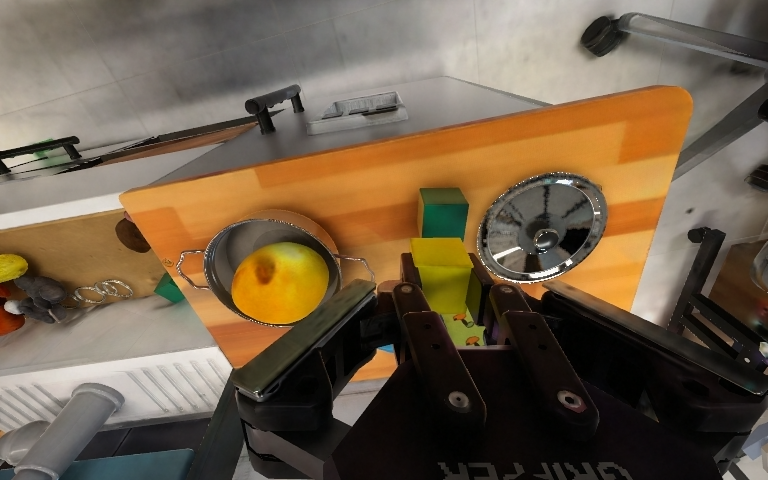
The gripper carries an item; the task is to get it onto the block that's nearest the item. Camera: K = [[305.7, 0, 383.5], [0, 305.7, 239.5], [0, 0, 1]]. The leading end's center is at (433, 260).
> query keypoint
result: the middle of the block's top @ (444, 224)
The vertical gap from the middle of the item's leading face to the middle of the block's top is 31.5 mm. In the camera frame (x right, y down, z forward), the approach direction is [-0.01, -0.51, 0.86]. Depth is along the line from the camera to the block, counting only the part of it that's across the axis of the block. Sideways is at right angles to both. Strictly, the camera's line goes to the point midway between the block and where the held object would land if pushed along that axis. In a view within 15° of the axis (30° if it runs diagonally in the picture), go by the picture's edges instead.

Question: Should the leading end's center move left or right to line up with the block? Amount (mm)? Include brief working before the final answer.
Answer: Leading end at (433, 260), block at (444, 224)
Gap along the axis ≈ 31.5 mm
Pushed straight on, it lands at (426, 233)
Its miss has a component of 20.4 px left
Scale that way ≈ 1.52 px/mm
Offset = 20.4 / 1.52 = 13.4 mm
Final answer: right, 13.4 mm
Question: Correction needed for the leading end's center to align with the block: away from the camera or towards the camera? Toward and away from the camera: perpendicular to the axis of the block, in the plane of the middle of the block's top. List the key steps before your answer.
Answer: Leading end at (433, 260), block at (444, 224)
Gap along the axis ≈ 31.5 mm
Pushed straight on, it lands at (426, 233)
Its miss has a component of 2.9 px away from the camera
Scale that way ≈ 1.29 px/mm
Offset = 2.9 / 1.29 = 2.2 mm
Final answer: towards
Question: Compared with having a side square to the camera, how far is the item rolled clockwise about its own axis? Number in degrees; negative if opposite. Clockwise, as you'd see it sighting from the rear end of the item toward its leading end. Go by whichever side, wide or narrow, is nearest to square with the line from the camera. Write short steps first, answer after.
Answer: Across its leading end, its midline runs from (408, 260) to (457, 260)
Square to the camera, that would run from (409, 266) to (457, 254)
So it's rolled about 17° clockwise
Final answer: 17
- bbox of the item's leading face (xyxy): [407, 237, 460, 281]
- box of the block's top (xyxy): [421, 203, 470, 244]
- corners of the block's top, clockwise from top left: (423, 204), (470, 203), (463, 243), (421, 244)
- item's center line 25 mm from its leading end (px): (440, 287)
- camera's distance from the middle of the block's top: 20.7 cm
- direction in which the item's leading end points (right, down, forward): [-0.01, -0.49, 0.87]
